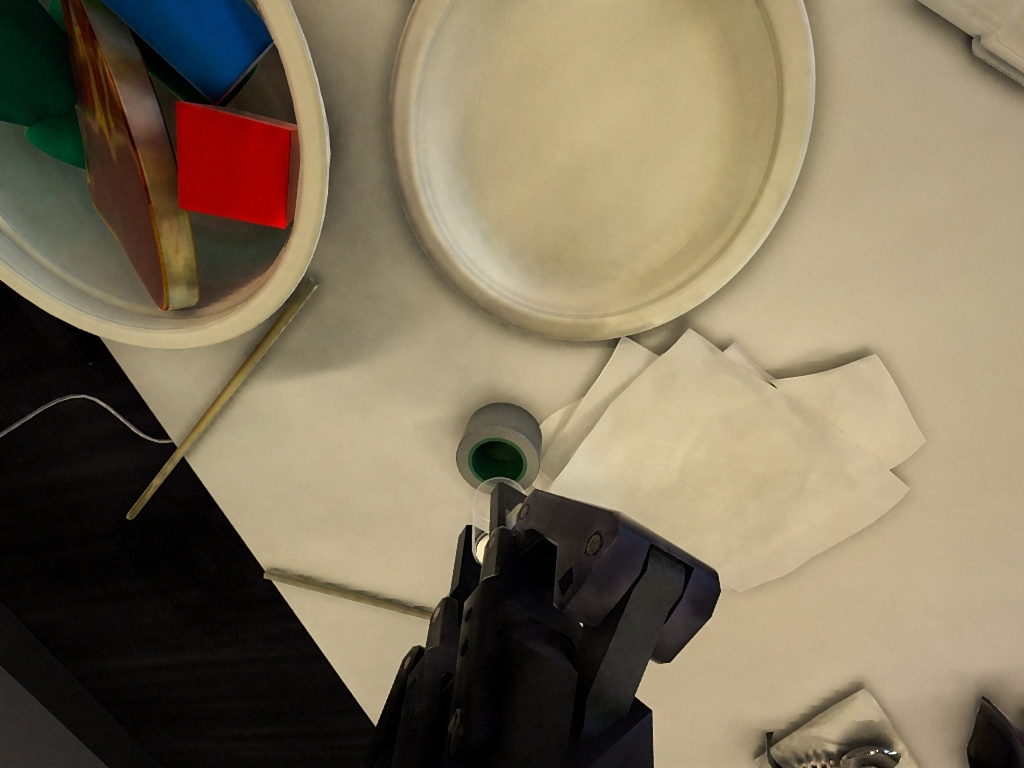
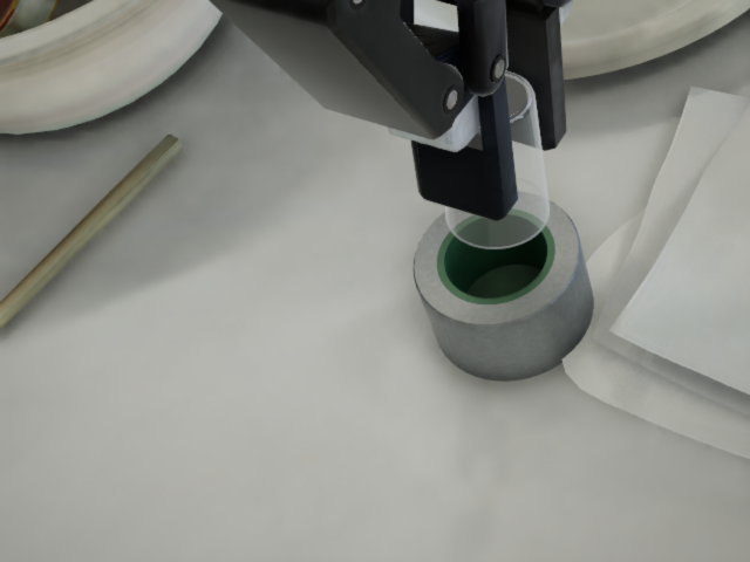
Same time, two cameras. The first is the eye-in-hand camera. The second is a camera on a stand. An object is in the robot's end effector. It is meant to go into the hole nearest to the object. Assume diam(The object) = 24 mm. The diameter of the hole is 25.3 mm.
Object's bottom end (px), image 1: (499, 500)
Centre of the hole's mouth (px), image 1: (497, 463)
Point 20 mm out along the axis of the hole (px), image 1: (491, 489)
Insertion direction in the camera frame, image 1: [0.11, -0.43, 0.89]
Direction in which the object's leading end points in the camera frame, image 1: [-0.02, -0.31, 0.95]
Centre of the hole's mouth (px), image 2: (495, 255)
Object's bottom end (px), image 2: (497, 213)
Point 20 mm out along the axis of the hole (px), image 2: (479, 204)
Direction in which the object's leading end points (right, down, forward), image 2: [0.12, 0.70, 0.70]
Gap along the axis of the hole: 21.6 mm
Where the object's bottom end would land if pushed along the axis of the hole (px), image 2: (514, 268)
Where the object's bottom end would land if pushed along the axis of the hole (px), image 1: (505, 472)

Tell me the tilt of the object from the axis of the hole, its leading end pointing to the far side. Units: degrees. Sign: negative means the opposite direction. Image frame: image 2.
-7

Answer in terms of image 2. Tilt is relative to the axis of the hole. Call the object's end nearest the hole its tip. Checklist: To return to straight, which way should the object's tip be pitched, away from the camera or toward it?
The tip should be pitched 7° away from the camera.

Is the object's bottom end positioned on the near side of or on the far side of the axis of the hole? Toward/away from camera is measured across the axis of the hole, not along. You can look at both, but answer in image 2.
Near side

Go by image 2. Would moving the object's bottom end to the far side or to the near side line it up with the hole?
Far side

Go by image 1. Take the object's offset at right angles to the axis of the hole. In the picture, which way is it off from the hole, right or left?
right

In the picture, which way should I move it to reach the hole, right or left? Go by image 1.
left
